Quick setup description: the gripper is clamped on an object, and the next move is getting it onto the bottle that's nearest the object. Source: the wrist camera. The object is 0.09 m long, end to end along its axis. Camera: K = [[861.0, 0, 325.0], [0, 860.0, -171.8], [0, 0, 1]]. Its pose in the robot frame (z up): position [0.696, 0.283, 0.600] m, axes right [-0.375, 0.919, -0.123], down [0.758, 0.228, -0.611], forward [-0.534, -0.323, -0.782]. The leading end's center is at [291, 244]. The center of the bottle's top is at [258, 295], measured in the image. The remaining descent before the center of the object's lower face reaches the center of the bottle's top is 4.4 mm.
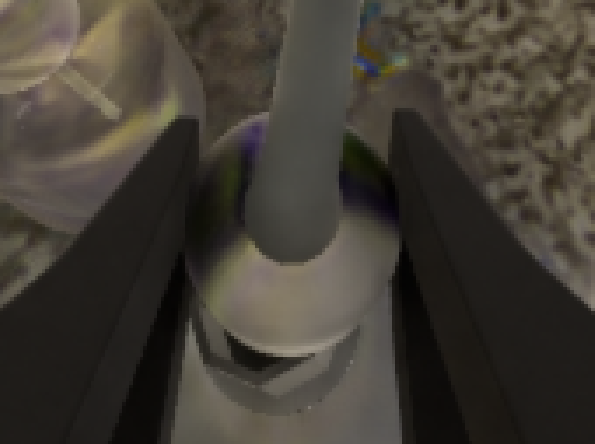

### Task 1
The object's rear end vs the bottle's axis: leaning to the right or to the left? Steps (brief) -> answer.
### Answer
Leading end at [291, 244]
50 mm back along its center line: [295, 151]
If it were straight, that would be at [201, 108]
The difference has a component of 94.5 px to the right
At about 11.68 px/mm, that's 94.5 / 11.68 = 8.1 mm
Its rear end leans asin(8.1 / 50) = 9° that way, so its leading end points to the left
=> right
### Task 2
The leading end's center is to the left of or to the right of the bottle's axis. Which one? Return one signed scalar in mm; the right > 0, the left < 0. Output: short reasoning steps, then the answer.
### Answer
Leading end at [291, 244], bottle at [258, 295]
Gap along the axis ≈ 4.4 mm
Pushed straight on, it lands at [296, 252]
Its miss has a component of 36.7 px to the right
Scale that way ≈ 7.39 px/mm
Offset = 36.7 / 7.39 = 5.0 mm
=> 5.0
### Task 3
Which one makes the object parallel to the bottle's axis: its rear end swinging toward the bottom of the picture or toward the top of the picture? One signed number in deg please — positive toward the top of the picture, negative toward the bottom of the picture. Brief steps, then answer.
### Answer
Leading end at [291, 244]
50 mm back along its center line: [295, 151]
If it were straight, that would be at [201, 108]
The difference has a component of 43.6 px toward the bottom of the picture
At about 11.9 px/mm, that's 43.6 / 11.9 = 3.7 mm
Its rear end leans asin(3.7 / 50) = 4° that way, so its leading end points toward the top of the picture
=> 4
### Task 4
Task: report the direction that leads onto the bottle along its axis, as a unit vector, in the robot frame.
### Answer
[0.00, 0.00, -1.00]
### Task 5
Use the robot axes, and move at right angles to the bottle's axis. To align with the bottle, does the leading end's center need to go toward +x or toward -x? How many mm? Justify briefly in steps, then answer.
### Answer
Move to the right ≈ -5.0 mm, along [-0.38, 0.93, 0.00]
Move toward the bottom of the picture ≈ 5.2 mm, along [0.93, 0.38, 0.00]
x: -5.0 × -0.38 + 5.2 × 0.93 = 6.7 mm
=> +x, 6.7 mm
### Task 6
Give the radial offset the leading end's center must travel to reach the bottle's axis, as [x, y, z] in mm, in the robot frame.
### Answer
[6.6, -2.6, 0.0]
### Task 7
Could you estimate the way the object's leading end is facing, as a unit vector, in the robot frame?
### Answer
[-0.01, -0.18, -0.98]
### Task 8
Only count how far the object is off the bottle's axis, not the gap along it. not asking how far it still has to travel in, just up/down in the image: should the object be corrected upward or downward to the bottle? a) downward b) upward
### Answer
a
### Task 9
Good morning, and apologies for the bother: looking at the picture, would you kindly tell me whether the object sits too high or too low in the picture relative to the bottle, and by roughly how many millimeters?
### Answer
Too high, by 5.2 mm
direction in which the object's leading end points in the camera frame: [-0.04, 0.56, 0.83]
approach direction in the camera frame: [0.12, 0.61, 0.78]
